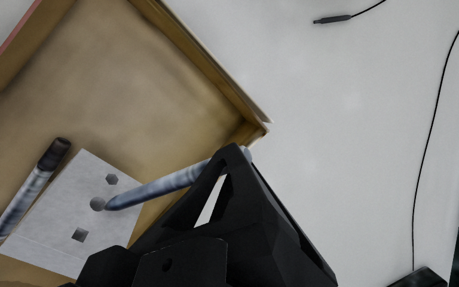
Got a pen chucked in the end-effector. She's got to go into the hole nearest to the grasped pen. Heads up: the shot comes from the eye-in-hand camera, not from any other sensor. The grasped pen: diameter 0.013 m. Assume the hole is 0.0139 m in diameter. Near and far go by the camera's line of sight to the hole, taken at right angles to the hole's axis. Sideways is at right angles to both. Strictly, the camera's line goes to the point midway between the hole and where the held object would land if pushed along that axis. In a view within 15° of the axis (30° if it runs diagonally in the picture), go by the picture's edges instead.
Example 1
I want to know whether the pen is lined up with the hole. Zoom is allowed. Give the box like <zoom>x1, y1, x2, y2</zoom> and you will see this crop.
<zoom>60, 170, 160, 270</zoom>
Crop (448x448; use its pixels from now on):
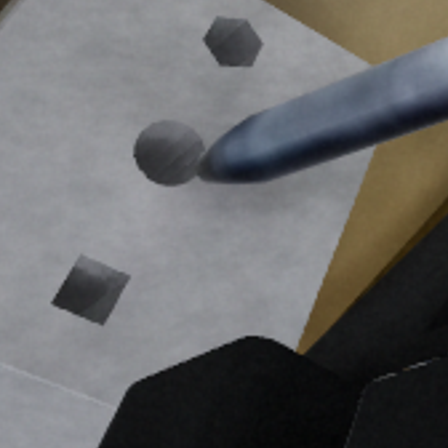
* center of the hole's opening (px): (170, 152)
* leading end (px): (211, 166)
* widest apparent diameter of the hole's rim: 72 px
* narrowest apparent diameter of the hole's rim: 65 px
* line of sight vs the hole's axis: 32 deg
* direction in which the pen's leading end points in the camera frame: [-0.81, 0.34, 0.48]

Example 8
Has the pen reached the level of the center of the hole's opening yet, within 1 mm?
no
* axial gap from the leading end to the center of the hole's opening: 9.0 mm
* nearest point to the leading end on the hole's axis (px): (191, 135)
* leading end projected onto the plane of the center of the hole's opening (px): (189, 183)
